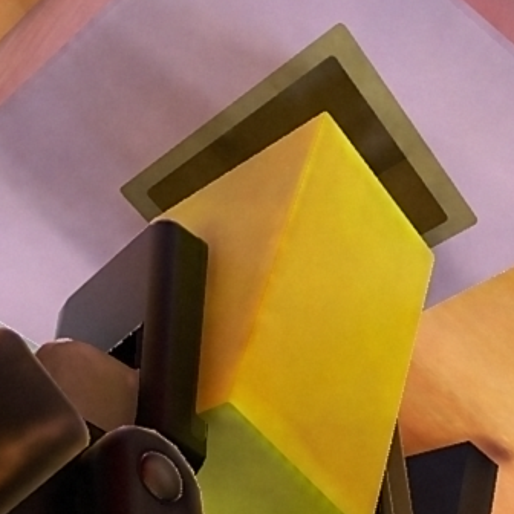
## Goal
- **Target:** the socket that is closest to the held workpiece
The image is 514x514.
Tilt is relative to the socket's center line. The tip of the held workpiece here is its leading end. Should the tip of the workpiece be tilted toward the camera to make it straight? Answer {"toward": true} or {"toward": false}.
{"toward": false}
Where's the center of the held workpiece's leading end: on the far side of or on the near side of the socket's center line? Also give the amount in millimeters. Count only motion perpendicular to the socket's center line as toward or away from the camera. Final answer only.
Far side, 1 mm
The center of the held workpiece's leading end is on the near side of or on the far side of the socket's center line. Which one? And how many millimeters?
Far side, 1 mm
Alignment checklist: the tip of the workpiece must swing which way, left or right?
left
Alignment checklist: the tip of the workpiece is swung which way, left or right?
right
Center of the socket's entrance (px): [293, 205]
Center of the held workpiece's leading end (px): [288, 237]
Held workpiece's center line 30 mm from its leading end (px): [223, 434]
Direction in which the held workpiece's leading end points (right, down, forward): [0.25, -0.75, 0.61]
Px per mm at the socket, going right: 7.4
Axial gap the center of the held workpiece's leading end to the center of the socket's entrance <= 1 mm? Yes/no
No
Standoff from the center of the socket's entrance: 5 mm
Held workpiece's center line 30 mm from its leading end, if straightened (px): [233, 430]
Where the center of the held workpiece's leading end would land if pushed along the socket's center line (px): [297, 209]
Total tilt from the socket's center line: 4 degrees
